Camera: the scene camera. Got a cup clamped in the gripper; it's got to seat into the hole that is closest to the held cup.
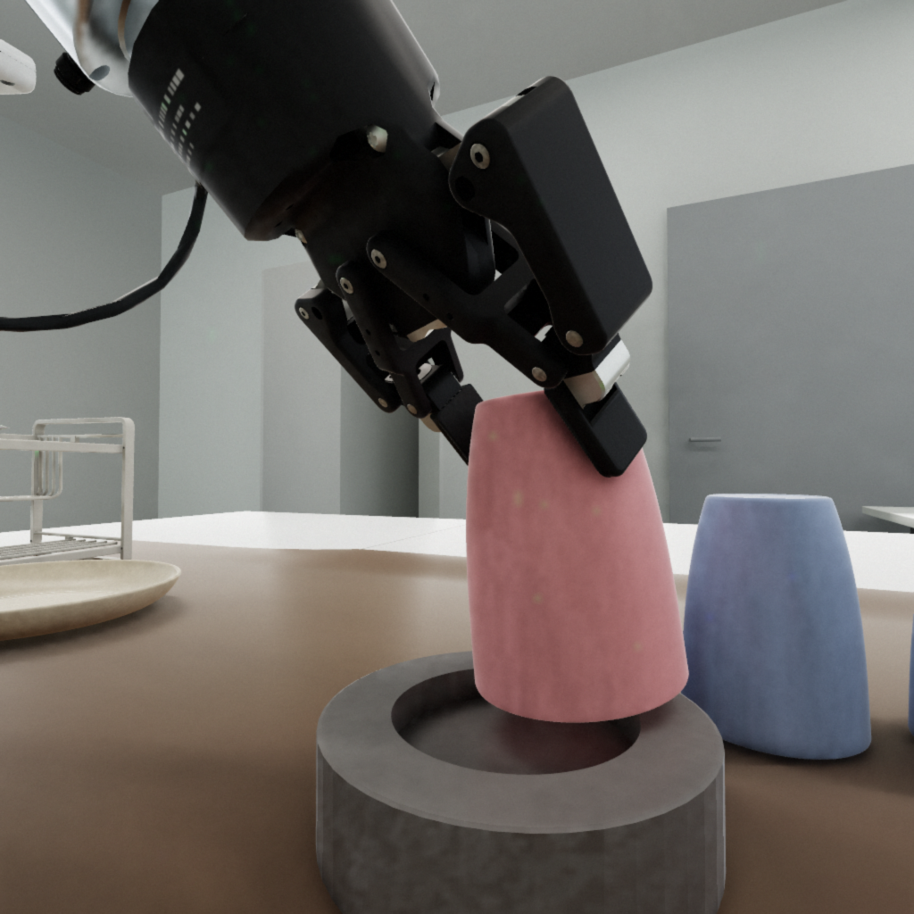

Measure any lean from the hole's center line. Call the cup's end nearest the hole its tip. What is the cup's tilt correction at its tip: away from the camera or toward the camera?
The tip needs 4° toward the camera.
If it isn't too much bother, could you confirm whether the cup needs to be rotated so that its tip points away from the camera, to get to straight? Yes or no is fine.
No
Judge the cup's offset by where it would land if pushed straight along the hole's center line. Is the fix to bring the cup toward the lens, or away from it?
Toward the lens, 22 mm.
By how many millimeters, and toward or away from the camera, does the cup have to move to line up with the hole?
22 mm toward the camera.
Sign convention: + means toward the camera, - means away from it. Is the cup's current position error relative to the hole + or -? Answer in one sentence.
The error is -.
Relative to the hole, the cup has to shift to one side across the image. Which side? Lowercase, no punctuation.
left
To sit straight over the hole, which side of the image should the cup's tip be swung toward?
Left
